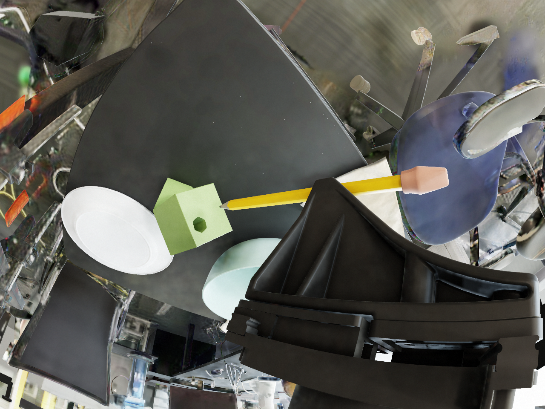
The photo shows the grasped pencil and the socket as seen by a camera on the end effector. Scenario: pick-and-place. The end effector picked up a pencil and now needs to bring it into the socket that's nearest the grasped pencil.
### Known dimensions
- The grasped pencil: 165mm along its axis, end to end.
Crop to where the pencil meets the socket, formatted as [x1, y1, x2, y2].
[160, 160, 260, 260]
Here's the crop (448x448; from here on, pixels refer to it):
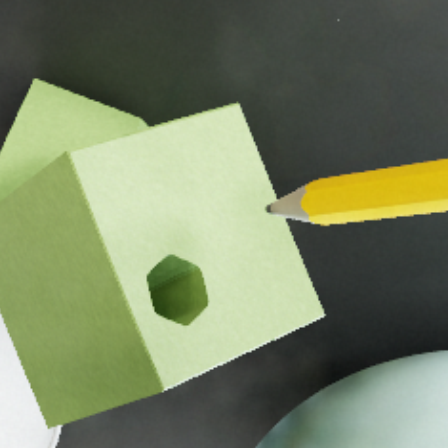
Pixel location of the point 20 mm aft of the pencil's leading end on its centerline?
(339, 199)
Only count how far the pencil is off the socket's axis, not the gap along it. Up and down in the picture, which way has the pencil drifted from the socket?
Up
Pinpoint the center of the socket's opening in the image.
(178, 290)
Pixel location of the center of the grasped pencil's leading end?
(267, 209)
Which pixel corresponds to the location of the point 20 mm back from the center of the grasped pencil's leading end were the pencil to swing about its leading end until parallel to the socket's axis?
(334, 176)
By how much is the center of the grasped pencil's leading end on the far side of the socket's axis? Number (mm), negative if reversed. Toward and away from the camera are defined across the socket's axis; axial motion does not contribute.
12.9
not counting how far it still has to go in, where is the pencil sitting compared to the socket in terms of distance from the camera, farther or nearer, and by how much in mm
farther, 12.9 mm
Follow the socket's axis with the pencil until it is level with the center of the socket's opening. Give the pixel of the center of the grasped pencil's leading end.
(213, 236)
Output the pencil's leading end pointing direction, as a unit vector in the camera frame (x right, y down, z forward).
[-0.75, 0.09, 0.65]
